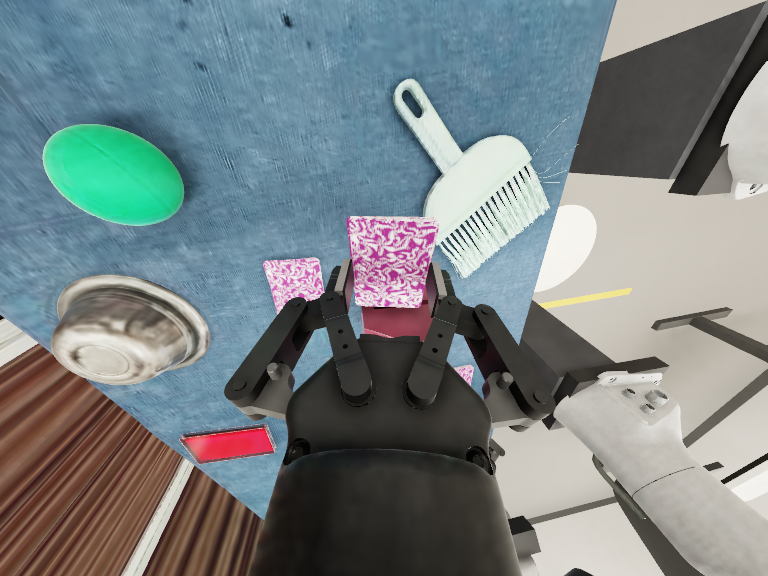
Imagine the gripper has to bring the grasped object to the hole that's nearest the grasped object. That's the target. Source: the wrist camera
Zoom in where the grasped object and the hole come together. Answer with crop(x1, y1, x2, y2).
crop(280, 170, 450, 340)
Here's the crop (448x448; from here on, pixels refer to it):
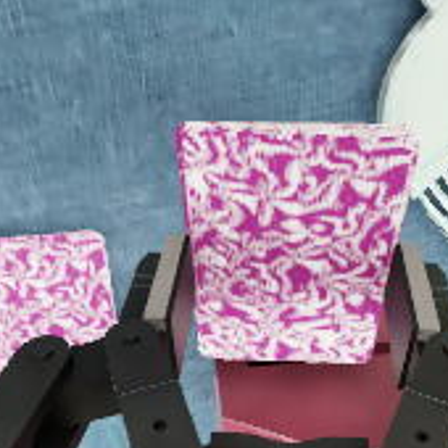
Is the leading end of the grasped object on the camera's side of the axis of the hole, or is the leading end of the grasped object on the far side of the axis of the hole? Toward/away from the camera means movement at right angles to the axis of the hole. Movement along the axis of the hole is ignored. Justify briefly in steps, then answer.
Leading end at (285, 356), hole at (327, 354)
Gap along the axis ≈ 10.1 mm
Pushed straight in, it lands at (284, 376)
Its miss has a component of 26.1 px towards the camera
Scale that way ≈ 2.0 px/mm
Offset = 26.1 / 2.0 = 13.0 mm
So: Camera's side
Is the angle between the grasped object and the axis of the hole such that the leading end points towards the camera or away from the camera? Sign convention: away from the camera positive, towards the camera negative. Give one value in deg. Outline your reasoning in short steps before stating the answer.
Leading end at (285, 356)
50 mm back along its center line: (291, 247)
If it were straight, that would be at (292, 237)
The difference has a component of 9.6 px towards the camera
At about 2.02 px/mm, that's 9.6 / 2.02 = 4.8 mm
Its tail end leans asin(4.8 / 50) = 6° that way, so its leading end points away from the camera
So: +6
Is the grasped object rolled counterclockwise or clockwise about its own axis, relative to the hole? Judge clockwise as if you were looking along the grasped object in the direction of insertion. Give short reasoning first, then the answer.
Across its leading end, its midline runs from (205, 354) to (366, 358)
Matched to the hole, that would run from (205, 366) to (363, 347)
So it's rolled about 10° clockwise
So: Clockwise
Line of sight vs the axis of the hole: 44°
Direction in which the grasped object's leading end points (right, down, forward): [-0.02, 0.68, 0.74]
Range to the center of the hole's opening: 22.1 cm
